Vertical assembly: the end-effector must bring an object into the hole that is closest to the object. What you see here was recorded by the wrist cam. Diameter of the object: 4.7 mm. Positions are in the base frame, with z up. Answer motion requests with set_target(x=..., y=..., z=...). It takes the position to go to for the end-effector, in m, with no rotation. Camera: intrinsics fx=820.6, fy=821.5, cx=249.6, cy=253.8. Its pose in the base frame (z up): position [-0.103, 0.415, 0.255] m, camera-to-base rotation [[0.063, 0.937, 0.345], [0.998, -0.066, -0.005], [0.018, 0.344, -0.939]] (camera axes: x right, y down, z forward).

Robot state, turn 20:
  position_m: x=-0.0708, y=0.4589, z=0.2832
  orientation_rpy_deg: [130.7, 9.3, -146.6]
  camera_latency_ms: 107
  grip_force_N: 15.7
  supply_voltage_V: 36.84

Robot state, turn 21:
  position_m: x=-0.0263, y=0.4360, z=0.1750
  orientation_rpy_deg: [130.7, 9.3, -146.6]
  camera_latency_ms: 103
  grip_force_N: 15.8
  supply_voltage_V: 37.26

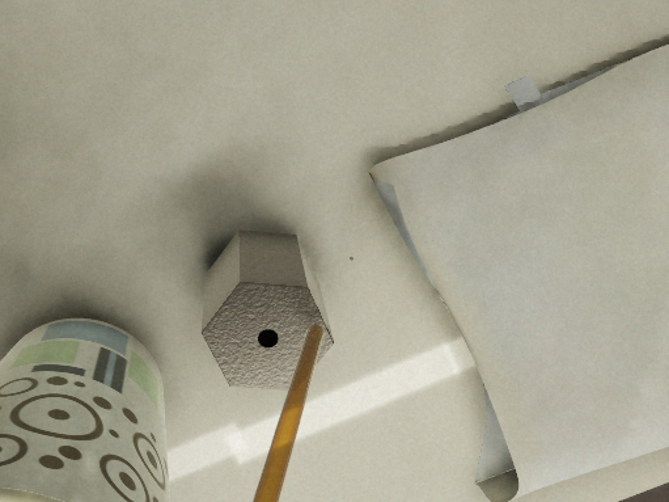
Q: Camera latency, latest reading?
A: 103 ms

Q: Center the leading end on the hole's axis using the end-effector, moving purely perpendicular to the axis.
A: set_target(x=-0.0231, y=0.4227, z=0.1750)
